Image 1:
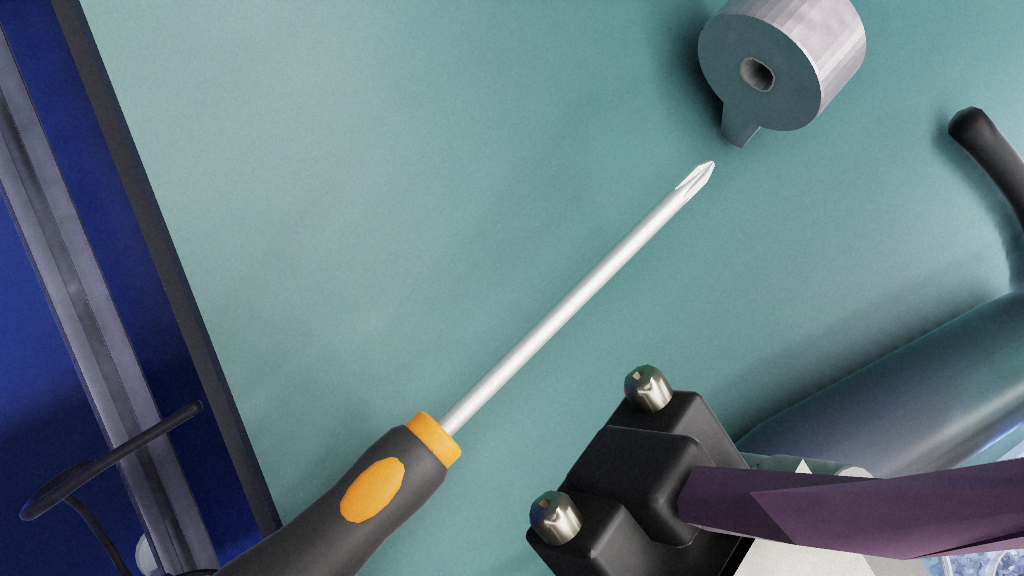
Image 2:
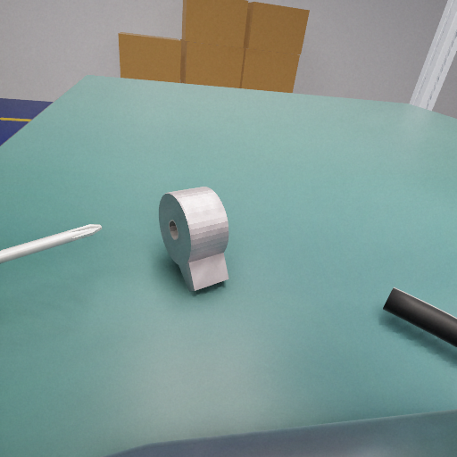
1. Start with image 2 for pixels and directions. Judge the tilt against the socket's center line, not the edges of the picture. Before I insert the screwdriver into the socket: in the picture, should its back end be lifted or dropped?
Lifted

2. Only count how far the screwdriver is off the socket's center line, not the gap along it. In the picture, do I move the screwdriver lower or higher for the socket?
Move it lower in the picture.

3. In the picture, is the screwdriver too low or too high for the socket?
It's too high in the picture.

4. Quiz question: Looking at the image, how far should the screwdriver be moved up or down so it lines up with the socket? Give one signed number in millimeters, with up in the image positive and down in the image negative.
-7.4 mm

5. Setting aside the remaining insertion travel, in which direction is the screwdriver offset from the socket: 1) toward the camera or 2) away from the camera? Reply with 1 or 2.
1

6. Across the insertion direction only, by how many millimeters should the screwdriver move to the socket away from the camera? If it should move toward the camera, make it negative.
+6.3 mm

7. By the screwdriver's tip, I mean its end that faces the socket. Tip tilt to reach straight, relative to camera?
4° away from the camera.

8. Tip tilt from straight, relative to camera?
4° toward the camera.

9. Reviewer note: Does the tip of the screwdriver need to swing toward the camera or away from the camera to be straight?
The tip needs to swing 4° away from the camera.
